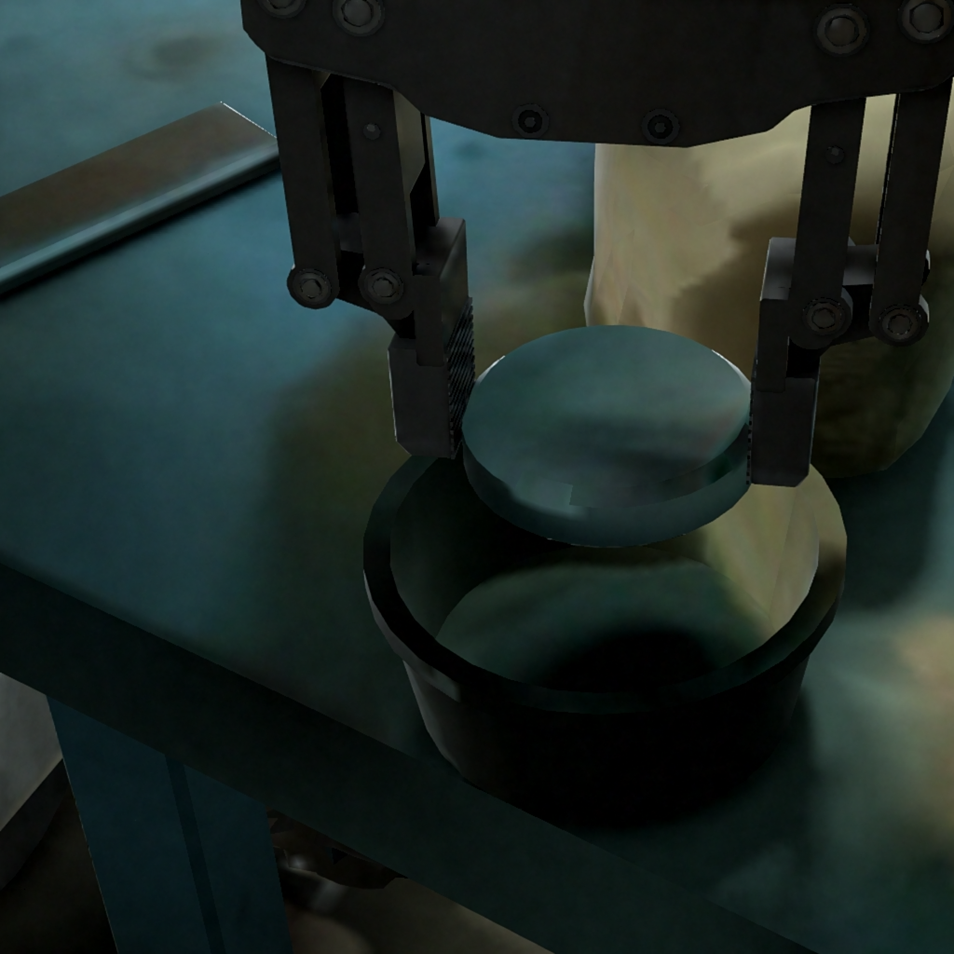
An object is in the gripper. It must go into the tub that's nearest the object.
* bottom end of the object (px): [611, 461]
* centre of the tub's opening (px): [602, 536]
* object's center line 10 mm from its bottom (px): [610, 407]
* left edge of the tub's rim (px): [388, 541]
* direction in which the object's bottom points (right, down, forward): [0.05, 0.78, 0.62]

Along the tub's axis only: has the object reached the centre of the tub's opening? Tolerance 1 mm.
no
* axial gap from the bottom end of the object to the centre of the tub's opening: 0.0082 m
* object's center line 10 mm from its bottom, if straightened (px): [610, 409]
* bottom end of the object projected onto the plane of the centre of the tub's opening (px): [611, 502]

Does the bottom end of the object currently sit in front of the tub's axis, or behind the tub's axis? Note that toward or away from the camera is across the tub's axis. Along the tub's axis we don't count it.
behind

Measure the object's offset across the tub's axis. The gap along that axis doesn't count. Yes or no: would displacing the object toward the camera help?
Yes

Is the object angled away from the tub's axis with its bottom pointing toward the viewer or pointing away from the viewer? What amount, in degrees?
2° toward
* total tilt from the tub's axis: 2°
